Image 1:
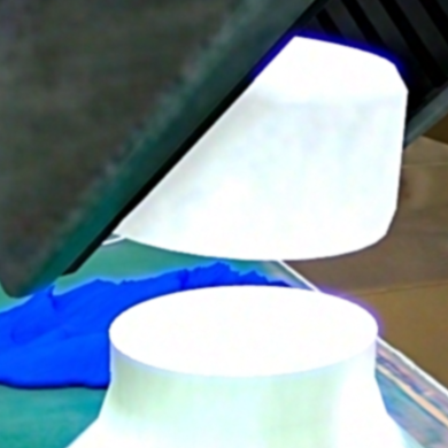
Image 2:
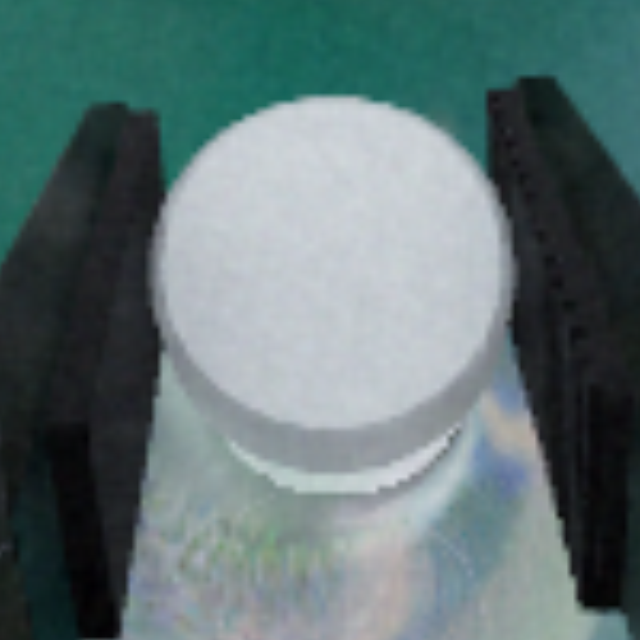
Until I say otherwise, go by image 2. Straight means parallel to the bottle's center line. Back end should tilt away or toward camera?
away
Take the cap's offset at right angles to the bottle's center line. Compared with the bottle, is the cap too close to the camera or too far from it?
Too far
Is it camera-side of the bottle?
No.
